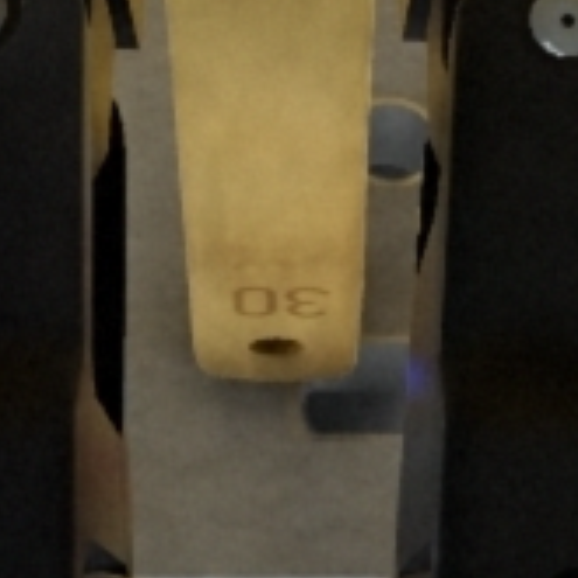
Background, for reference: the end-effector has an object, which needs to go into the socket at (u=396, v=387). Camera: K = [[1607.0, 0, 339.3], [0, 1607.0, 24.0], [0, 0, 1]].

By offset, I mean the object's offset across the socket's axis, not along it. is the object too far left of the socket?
yes
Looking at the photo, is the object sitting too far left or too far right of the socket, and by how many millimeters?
Too far left, 18.9 mm
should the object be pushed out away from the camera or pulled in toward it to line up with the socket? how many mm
pulled in toward the camera, 3.4 mm
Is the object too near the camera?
No
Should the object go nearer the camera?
Yes
